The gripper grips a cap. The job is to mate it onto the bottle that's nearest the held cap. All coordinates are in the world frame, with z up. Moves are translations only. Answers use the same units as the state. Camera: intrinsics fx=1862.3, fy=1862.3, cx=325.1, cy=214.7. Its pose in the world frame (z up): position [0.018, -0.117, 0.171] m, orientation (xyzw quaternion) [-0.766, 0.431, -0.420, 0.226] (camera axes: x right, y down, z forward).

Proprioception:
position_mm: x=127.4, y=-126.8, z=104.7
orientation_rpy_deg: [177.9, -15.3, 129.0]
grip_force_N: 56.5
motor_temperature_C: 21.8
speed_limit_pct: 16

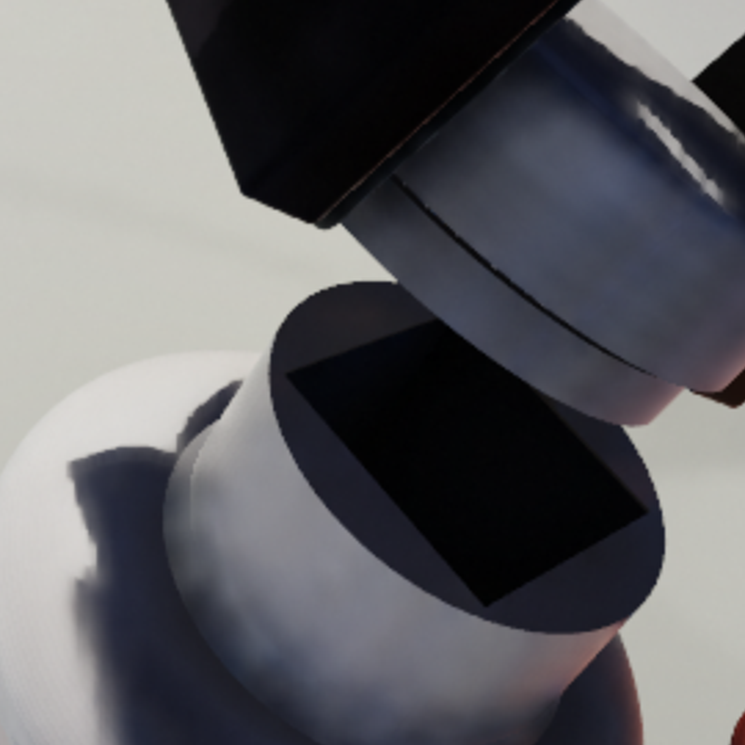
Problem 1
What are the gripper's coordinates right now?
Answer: x=127.4, y=-126.8, z=104.7

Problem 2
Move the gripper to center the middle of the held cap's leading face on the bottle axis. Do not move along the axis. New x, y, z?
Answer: x=124.1, y=-135.8, z=104.7
